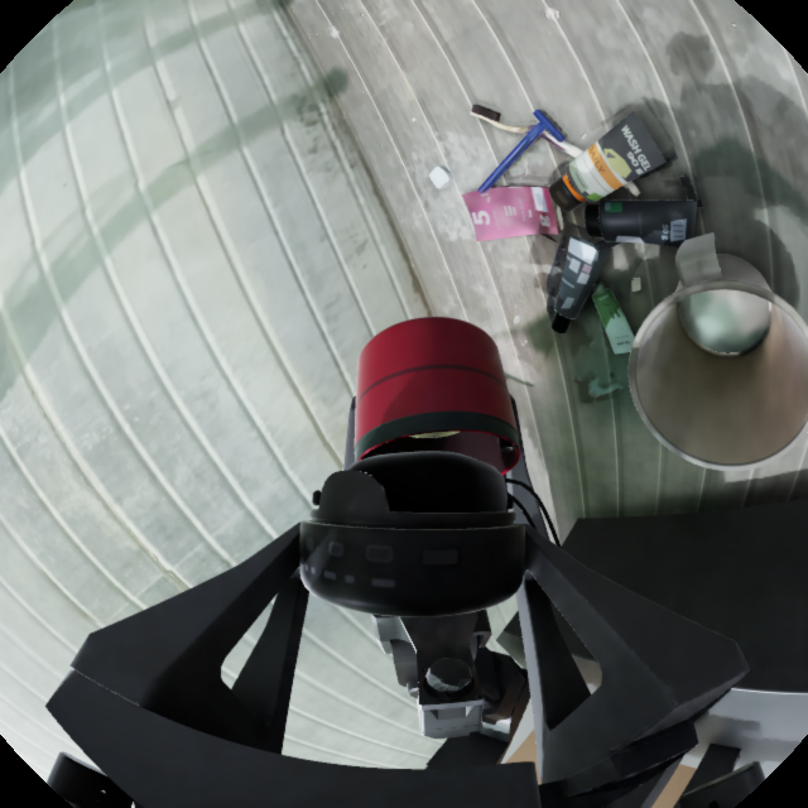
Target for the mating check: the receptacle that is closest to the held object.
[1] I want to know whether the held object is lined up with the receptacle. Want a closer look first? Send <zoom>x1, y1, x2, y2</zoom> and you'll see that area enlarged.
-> <zoom>140, 180, 610, 650</zoom>
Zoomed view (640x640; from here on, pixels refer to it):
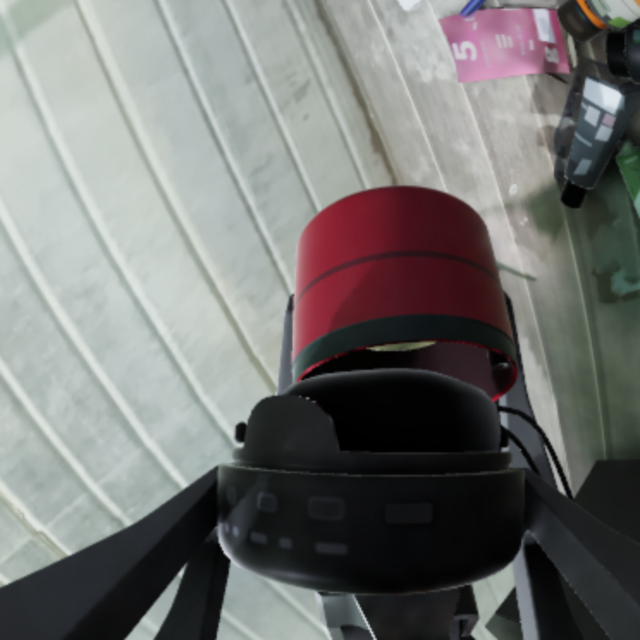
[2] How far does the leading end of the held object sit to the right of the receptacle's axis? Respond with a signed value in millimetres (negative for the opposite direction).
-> -4
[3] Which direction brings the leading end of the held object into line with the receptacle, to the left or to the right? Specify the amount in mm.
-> 4 mm right
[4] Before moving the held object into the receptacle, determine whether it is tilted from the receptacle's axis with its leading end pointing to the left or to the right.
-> Right
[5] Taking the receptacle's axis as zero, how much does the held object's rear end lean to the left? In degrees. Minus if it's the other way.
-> 5
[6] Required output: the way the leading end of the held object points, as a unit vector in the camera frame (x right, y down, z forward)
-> [0.02, -0.95, 0.30]
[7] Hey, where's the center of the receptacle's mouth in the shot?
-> (406, 392)
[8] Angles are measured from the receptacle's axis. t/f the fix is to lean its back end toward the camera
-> true
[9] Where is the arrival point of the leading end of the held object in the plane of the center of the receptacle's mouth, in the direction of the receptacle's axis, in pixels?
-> (387, 349)
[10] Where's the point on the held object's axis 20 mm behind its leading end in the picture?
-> (388, 464)
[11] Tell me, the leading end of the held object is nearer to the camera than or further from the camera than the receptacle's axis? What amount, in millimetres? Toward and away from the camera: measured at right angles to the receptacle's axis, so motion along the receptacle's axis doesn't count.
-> 29 mm nearer
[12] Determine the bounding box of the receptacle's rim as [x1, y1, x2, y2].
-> [297, 341, 514, 425]
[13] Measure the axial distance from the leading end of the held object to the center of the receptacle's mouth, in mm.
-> 7
